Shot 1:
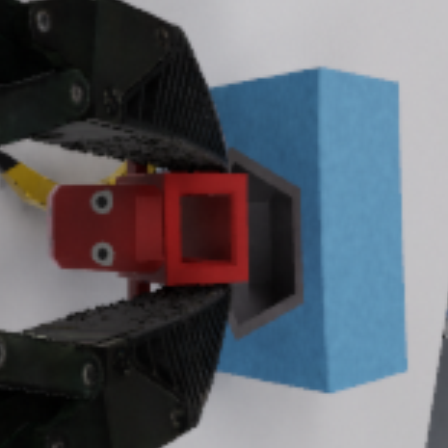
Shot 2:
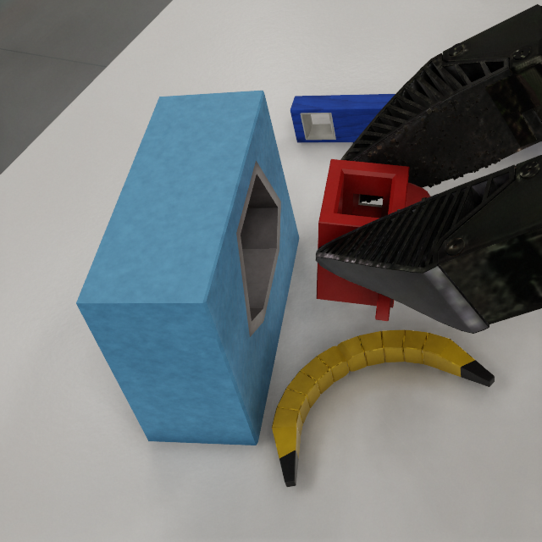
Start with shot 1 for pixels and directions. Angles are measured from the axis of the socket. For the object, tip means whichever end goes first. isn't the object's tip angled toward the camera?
yes

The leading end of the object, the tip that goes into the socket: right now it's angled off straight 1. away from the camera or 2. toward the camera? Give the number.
2

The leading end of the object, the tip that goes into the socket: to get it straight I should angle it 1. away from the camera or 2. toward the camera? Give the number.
1

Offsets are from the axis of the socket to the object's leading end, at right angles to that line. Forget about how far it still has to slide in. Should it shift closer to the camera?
No

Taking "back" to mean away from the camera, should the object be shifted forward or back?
back

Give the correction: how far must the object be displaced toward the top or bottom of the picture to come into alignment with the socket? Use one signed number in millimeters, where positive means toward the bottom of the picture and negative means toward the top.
+5.5 mm

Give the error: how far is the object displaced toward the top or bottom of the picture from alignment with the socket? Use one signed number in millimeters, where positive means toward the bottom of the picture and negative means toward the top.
-5.5 mm

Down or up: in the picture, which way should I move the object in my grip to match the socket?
down
